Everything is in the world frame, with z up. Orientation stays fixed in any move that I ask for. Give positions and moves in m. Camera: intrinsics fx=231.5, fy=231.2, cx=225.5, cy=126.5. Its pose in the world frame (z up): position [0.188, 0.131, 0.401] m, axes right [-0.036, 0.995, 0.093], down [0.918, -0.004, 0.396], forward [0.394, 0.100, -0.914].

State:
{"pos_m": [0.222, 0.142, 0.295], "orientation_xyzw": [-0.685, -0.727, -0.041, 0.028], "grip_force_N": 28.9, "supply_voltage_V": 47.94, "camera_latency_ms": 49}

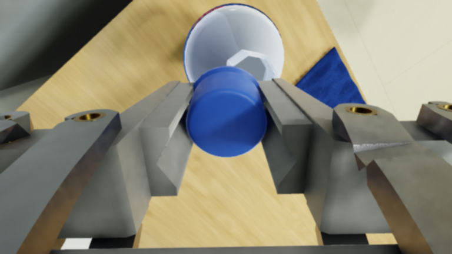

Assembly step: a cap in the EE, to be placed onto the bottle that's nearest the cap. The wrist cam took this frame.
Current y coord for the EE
0.142 m
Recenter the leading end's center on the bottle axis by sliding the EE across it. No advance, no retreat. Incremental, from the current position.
[-0.006, 0.016, 0.000]
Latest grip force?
28.9 N
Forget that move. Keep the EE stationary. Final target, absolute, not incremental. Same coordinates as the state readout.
[0.222, 0.142, 0.295]
